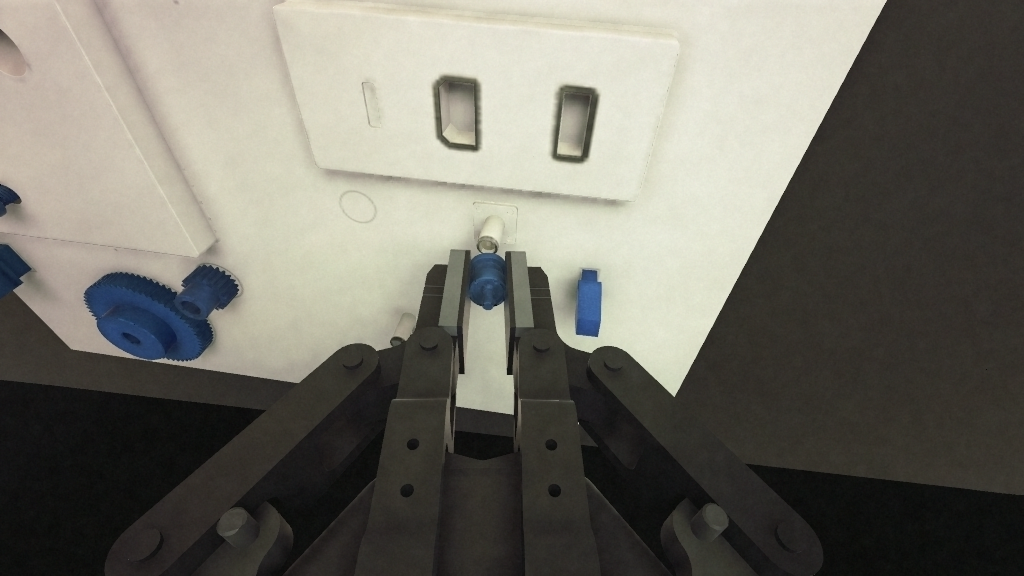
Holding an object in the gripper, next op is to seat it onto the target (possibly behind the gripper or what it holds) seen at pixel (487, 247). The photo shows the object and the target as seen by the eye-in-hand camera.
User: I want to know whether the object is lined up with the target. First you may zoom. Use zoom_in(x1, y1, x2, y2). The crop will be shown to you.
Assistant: zoom_in(440, 230, 560, 350)
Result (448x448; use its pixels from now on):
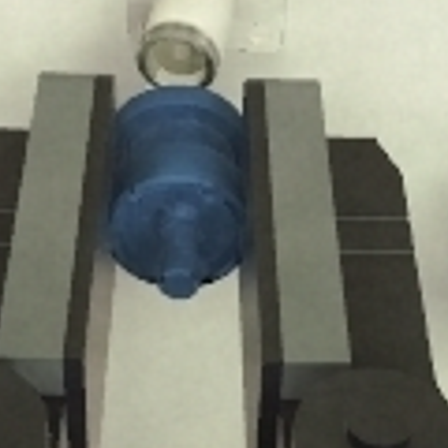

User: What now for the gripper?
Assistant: Tilt the object's rear end 9° to the left and 6° away from the viewer, pivoting on its leading end. Move the object 2.3 mm to the left and 3.0 mm toward the viewer. Then guide it straight on.
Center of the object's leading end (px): (178, 139)
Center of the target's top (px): (175, 65)
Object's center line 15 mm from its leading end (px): (177, 237)
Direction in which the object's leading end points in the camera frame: [-0.04, -0.63, 0.78]
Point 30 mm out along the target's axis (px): (113, 271)

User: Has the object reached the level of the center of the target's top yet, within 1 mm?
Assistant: No
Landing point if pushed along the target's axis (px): (191, 93)
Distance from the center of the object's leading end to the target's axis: 3.8 mm
